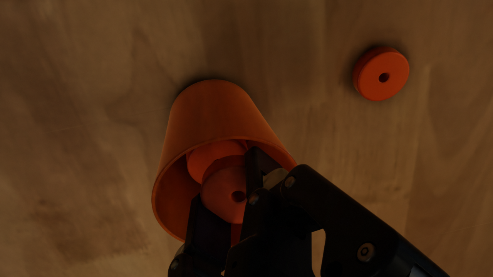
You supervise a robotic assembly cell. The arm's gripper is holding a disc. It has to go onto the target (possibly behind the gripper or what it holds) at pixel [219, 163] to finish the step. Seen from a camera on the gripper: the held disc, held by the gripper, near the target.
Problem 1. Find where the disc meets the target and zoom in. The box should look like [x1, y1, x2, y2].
[140, 90, 300, 250]
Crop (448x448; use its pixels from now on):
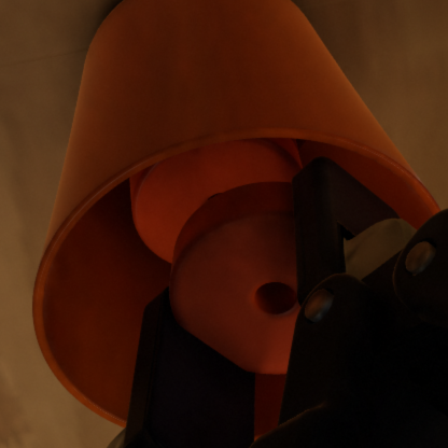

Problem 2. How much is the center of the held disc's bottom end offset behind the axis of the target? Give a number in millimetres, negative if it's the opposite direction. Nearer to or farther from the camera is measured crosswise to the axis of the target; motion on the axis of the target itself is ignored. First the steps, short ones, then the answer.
Leading end at (275, 262), target at (221, 206)
Gap along the axis ≈ 29.6 mm
Pushed straight on, it lands at (252, 166)
Its miss has a component of 33.4 px toward the viewer
Scale that way ≈ 3.83 px/mm
Offset = 33.4 / 3.83 = 8.7 mm
Answer: -8.7

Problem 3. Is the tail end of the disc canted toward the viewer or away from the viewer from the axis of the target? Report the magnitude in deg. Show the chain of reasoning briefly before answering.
If it were straight, the disc would be seen about 43° from end-on
It's seen about 38° from end-on
Its tail end leans 43 - 38 = 5° toward the viewer, so its leading end points away from the viewer
Answer: toward, 5°

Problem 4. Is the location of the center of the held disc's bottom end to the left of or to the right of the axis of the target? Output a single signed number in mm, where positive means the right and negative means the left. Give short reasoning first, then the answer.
Leading end at (275, 262), target at (221, 206)
Gap along the axis ≈ 29.6 mm
Pushed straight on, it lands at (252, 166)
Its miss has a component of 38.5 px to the right
Scale that way ≈ 4.89 px/mm
Offset = 38.5 / 4.89 = 7.9 mm
Answer: 7.9

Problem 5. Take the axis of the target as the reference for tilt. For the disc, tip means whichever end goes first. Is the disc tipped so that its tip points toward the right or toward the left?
Its tip points toward the right.

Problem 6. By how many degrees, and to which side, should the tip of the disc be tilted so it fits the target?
9° to the left
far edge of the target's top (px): (236, 271)
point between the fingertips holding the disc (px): (270, 256)
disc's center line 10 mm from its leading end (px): (274, 298)
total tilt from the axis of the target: 10°
